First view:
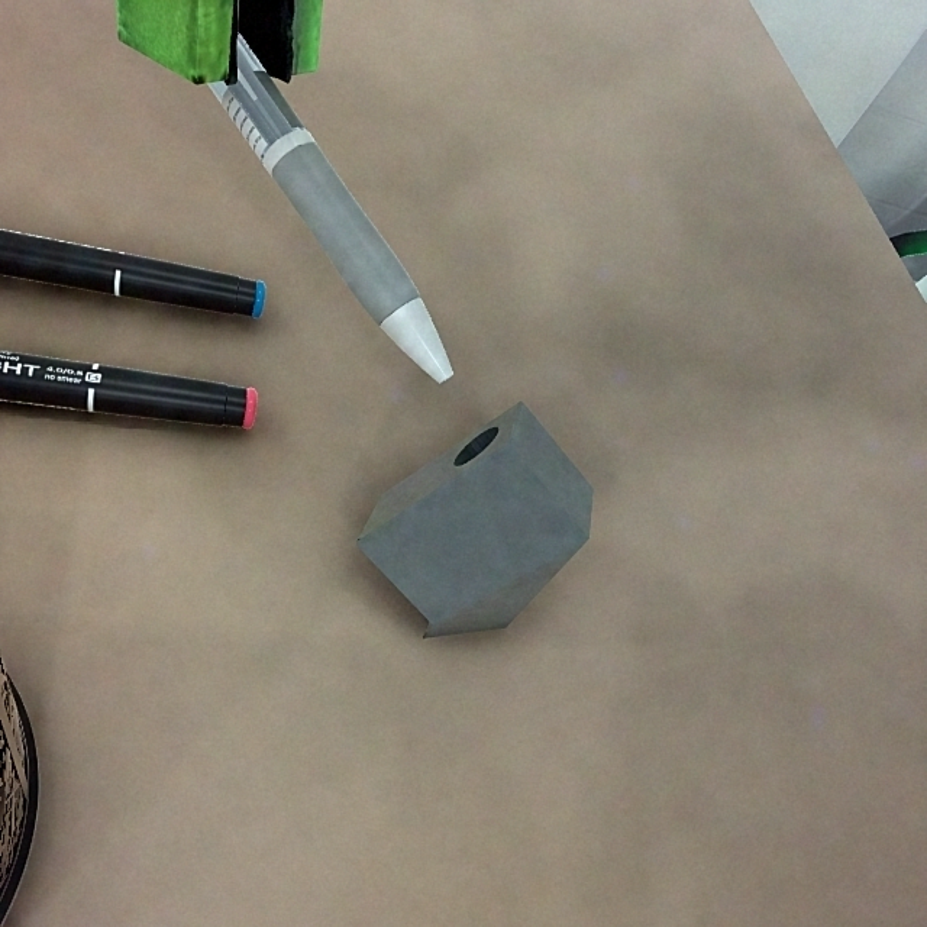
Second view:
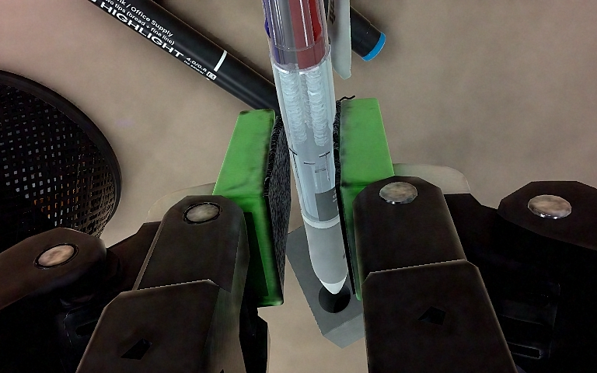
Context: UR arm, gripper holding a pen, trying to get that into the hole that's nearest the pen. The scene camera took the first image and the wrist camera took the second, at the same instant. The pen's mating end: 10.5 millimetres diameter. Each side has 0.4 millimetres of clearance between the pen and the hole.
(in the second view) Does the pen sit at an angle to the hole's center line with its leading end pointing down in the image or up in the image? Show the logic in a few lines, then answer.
Leading end at [334, 289]
50 mm back along its center line: [322, 210]
If it were straight, that would be at [277, 234]
The difference has a component of 21.2 px up in the image
At about 3.76 px/mm, that's 21.2 / 3.76 = 5.6 mm
Its rear end leans asin(5.6 / 50) = 6° that way, so its leading end points down in the image
So: down

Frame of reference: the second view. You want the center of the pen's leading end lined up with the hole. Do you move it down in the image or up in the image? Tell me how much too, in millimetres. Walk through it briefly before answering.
Leading end at [334, 289], hole at [334, 296]
Gap along the axis ≈ 13.6 mm
Pushed straight in, it lands at [346, 300]
Its miss has a component of 4.7 px down in the image
Scale that way ≈ 2.9 px/mm
Offset = 4.7 / 2.9 = 1.6 mm
So: 1.6 mm up

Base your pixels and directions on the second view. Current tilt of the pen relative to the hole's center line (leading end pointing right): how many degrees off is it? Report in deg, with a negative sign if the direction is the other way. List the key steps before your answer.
Leading end at [334, 289]
50 mm back along its center line: [322, 210]
If it were straight, that would be at [277, 234]
The difference has a component of 43.6 px right
At about 3.88 px/mm, that's 43.6 / 3.88 = 11.2 mm
Its rear end leans asin(11.2 / 50) = 13° that way, so its leading end points left
So: -13
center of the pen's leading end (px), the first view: [446, 379]
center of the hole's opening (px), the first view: [476, 446]
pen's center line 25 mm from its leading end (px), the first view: [371, 271]
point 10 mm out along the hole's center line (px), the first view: [443, 408]
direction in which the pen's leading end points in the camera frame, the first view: [0.57, 0.82, 0.04]
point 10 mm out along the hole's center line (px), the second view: [325, 288]
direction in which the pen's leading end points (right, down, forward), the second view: [0.11, 0.54, 0.84]
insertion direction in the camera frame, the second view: [0.33, 0.42, 0.85]
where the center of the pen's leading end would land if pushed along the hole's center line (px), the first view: [490, 431]

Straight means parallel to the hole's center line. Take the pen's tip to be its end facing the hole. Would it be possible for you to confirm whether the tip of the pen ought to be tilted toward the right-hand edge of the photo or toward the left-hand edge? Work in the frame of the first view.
It ought to be tilted toward the right-hand edge.

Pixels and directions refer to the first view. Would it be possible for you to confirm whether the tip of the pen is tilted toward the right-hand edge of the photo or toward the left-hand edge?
It is tilted toward the left-hand edge.
